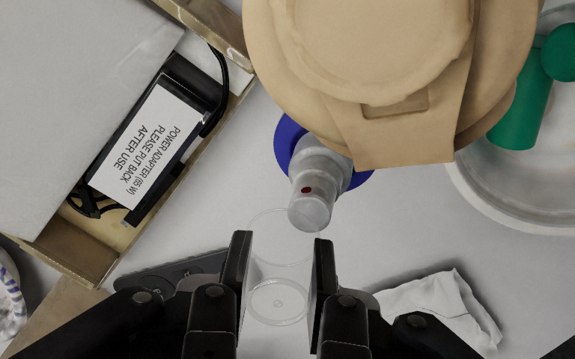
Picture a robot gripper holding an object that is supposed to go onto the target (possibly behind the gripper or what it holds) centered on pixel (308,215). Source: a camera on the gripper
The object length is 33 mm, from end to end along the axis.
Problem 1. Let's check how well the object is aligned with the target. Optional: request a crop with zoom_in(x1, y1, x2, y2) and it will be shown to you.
zoom_in(190, 140, 380, 330)
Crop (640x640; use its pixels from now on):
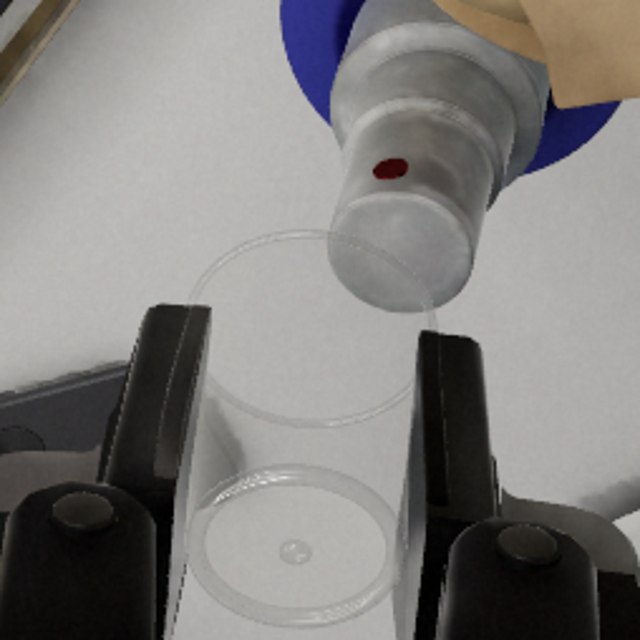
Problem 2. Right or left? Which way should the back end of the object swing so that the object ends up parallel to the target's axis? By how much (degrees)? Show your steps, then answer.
Leading end at (310, 329)
30 mm back along its center line: (296, 530)
If it were straight, that would be at (251, 522)
The difference has a component of 45.7 px right
At about 10.47 px/mm, that's 45.7 / 10.47 = 4.4 mm
Its back end leans asin(4.4 / 30) = 8° that way, so its leading end points left
=> Left, 8 degrees
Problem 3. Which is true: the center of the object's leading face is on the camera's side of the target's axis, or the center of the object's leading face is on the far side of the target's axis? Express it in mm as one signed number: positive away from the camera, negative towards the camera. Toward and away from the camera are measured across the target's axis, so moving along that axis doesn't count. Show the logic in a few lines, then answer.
Leading end at (310, 329), target at (399, 256)
Gap along the axis ≈ 18.4 mm
Pushed straight on, it lands at (340, 232)
Its miss has a component of 7.0 px towards the camera
Scale that way ≈ 6.87 px/mm
Offset = 7.0 / 6.87 = 1.0 mm
=> -1.0
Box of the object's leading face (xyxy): [184, 228, 437, 424]
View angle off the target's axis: 37 degrees
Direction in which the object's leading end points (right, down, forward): [0.04, -0.55, 0.83]
